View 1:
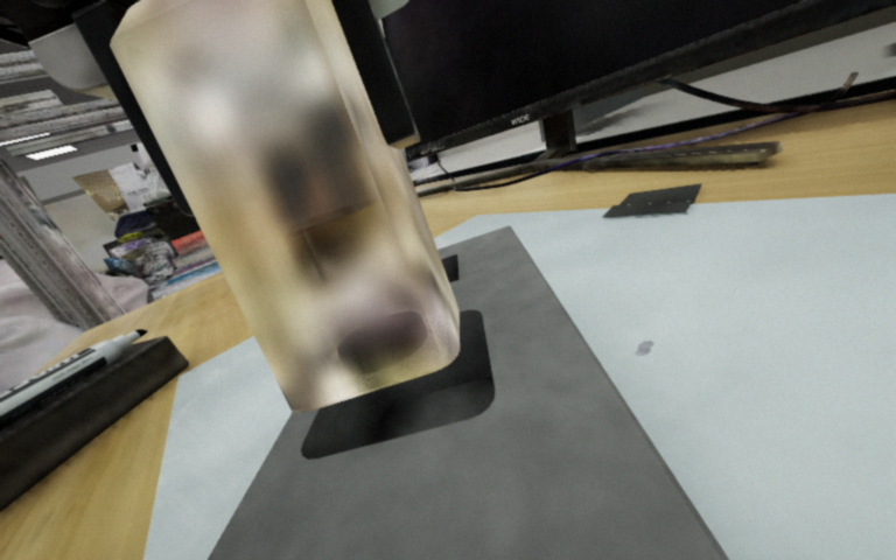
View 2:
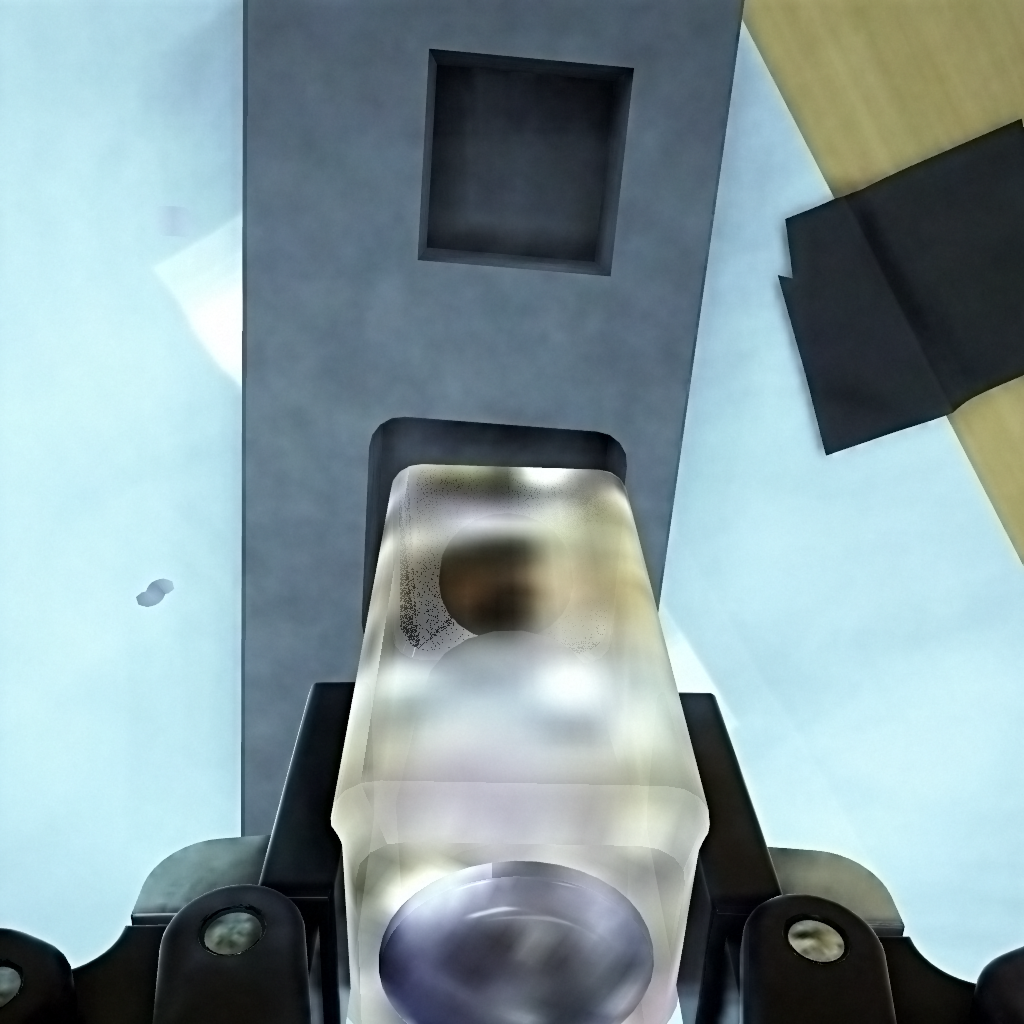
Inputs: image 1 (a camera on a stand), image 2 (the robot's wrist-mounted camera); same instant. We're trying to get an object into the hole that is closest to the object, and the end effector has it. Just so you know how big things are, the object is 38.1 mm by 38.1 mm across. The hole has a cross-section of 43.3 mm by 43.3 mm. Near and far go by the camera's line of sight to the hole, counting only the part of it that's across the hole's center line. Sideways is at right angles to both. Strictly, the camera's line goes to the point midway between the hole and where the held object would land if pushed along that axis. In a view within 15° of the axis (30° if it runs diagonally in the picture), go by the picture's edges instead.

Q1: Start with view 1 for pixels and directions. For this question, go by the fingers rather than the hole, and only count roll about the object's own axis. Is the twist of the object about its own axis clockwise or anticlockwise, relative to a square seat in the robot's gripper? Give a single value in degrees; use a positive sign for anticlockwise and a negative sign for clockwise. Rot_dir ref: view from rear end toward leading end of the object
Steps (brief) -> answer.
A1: Across its leading end, its midline runs from (320, 376) to (460, 330)
Square in the fingers, that would run from (319, 376) to (460, 329)
So it's rolled about 1° clockwise
Answer: -1
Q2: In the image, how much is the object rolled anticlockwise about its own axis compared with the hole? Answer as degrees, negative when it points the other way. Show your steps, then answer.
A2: Across its leading end, its midline runs from (320, 376) to (460, 330)
Matched to the hole, that would run from (321, 374) to (460, 331)
So it's rolled about 3° anticlockwise
Answer: 3
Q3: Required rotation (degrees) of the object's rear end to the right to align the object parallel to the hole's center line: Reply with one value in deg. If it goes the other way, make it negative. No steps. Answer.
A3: -3
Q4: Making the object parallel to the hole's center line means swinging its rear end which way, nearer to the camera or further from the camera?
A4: Nearer
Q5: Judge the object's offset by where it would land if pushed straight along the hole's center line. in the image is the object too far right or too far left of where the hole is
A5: too far left
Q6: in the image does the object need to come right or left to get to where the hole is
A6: right
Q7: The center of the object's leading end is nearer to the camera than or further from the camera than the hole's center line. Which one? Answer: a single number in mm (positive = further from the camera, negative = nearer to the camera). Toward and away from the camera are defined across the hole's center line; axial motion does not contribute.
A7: 2.4
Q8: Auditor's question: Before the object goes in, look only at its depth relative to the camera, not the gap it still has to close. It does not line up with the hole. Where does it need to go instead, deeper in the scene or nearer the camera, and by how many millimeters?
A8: Nearer the camera, 2.4 mm
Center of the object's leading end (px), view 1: (388, 353)
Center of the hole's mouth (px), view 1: (404, 369)
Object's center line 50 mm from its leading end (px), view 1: (306, 156)
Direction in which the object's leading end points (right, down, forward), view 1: [0.33, 0.92, 0.20]
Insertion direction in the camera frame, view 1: [0.33, 0.87, 0.36]
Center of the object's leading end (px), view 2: (505, 566)
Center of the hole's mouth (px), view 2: (491, 546)
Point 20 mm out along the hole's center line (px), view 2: (491, 591)
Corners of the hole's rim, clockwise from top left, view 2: (370, 414), (630, 434), (601, 667), (360, 651)
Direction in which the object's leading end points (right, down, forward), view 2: [-0.02, -0.47, 0.88]
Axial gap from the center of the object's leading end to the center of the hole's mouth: 4.8 mm
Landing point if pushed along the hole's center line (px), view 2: (505, 556)
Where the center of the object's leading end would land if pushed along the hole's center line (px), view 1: (396, 368)
